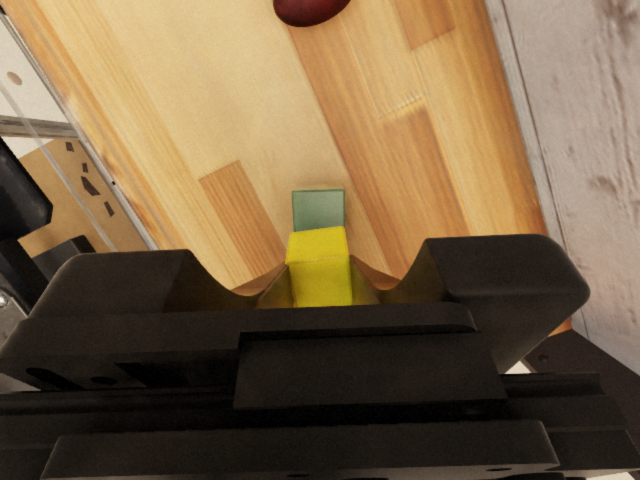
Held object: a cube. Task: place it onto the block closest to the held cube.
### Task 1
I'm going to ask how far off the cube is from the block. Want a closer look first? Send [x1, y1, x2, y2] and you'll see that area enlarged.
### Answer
[210, 120, 420, 330]
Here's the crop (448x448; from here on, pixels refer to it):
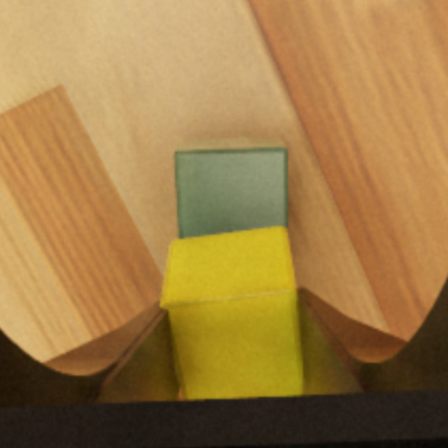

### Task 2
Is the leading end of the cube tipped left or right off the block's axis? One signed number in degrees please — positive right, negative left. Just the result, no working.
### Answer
1

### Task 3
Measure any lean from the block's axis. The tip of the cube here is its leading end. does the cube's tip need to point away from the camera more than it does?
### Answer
yes

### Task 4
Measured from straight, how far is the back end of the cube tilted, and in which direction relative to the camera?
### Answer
14°, away from the camera

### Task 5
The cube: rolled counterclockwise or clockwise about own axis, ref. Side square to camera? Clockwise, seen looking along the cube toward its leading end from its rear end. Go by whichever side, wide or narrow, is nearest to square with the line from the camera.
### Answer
counterclockwise

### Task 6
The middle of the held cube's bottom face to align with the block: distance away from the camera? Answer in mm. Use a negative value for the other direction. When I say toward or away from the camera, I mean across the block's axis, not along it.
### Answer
-2

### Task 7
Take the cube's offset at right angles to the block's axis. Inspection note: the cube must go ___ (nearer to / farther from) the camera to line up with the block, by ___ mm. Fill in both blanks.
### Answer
Nearer to, 2 mm

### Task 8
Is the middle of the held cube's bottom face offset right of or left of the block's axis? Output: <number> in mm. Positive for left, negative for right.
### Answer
0

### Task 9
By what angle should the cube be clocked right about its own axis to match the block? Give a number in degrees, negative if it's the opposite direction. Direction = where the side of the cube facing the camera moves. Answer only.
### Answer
6

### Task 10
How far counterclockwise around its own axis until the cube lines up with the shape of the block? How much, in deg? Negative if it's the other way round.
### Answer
-6
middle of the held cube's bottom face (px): (236, 282)
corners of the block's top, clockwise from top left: (172, 150), (288, 146), (290, 361), (184, 364)
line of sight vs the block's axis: 16°
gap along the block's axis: 15 mm
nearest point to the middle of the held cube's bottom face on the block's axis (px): (235, 277)
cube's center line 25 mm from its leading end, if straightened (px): (237, 318)
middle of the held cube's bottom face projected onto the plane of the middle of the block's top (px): (235, 266)
